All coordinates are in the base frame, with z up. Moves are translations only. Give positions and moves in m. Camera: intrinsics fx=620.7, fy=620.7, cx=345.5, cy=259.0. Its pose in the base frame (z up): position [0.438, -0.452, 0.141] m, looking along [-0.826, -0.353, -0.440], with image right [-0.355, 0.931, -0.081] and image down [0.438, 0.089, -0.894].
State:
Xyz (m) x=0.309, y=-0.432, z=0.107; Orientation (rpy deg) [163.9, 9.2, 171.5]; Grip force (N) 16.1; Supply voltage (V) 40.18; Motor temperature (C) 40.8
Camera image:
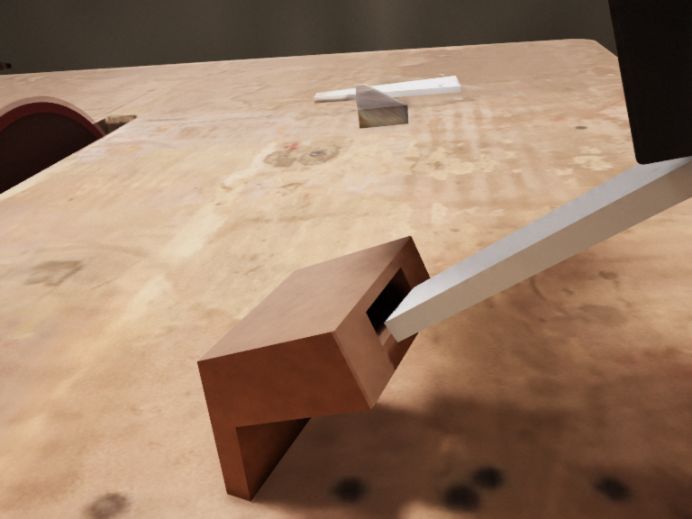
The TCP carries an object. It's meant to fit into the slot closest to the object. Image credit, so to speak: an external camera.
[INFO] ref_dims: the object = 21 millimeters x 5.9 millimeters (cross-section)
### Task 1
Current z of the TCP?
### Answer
0.107

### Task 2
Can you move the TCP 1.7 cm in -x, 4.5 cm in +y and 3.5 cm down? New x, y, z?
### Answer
x=0.292, y=-0.387, z=0.072

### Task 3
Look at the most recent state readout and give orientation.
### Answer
[163.9, 9.2, 171.5]

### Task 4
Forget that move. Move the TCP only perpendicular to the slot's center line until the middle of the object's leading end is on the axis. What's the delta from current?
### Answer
x=-0.002, y=-0.001, z=0.002
